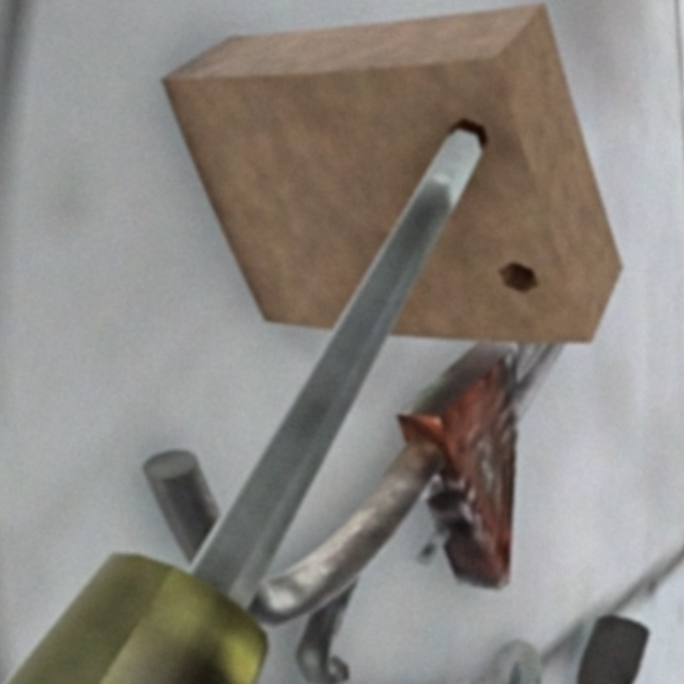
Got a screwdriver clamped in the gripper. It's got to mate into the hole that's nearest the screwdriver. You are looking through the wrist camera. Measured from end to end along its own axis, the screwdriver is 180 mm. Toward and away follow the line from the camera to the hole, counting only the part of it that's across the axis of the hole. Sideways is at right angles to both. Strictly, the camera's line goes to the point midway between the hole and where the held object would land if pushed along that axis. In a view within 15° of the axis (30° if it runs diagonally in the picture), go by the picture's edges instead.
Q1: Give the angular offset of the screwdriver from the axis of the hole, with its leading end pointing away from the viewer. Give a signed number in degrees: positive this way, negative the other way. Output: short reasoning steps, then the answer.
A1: If it were straight, the screwdriver would be seen about 39° from end-on
It's seen about 32° from end-on
Its back end leans 39 - 32 = 7° toward the viewer, so its leading end points away from the viewer
So: 7
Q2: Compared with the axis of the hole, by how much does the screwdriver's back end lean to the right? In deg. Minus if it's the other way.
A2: 7
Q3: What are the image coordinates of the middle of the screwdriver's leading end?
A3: [463, 145]
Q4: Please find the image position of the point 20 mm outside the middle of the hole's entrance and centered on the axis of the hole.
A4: [420, 195]
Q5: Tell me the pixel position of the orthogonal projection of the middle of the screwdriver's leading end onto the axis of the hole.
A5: [462, 144]
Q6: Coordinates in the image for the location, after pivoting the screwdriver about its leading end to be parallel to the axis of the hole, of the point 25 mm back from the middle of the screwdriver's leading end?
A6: [399, 222]
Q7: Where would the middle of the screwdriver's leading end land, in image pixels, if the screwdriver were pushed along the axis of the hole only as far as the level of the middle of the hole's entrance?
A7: [470, 137]
